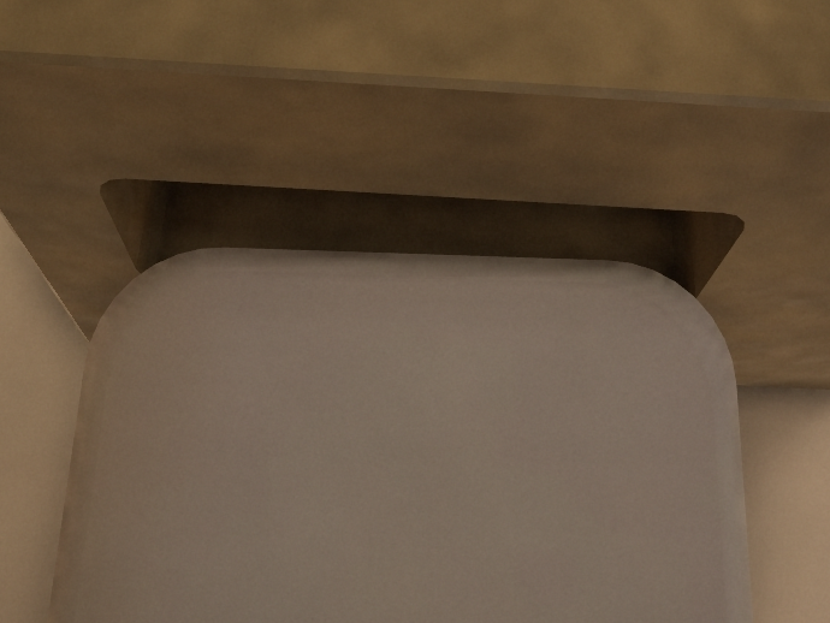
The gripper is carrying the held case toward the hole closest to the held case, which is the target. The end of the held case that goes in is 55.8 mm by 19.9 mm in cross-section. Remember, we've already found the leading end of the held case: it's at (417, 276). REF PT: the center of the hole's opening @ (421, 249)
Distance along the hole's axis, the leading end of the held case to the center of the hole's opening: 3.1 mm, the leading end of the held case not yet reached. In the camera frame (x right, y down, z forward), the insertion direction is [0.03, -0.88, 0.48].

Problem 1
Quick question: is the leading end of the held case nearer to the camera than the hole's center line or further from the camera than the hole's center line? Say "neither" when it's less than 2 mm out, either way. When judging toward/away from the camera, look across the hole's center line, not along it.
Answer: neither
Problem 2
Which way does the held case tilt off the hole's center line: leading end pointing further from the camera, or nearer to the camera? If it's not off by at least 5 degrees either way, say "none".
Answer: Nearer
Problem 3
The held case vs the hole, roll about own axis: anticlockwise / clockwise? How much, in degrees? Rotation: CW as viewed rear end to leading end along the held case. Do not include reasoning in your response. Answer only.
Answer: Anticlockwise, 1 degree
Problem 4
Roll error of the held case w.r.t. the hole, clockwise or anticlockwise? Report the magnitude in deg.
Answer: Anticlockwise, 1 degree
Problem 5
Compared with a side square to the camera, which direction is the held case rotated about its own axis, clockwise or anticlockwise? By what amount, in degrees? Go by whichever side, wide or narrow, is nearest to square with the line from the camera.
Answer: 0 degrees
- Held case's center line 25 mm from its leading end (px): (406, 552)
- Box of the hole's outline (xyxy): [91, 176, 754, 309]
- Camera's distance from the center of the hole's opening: 10.5 cm
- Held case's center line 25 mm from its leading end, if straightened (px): (403, 548)
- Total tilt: 8 degrees
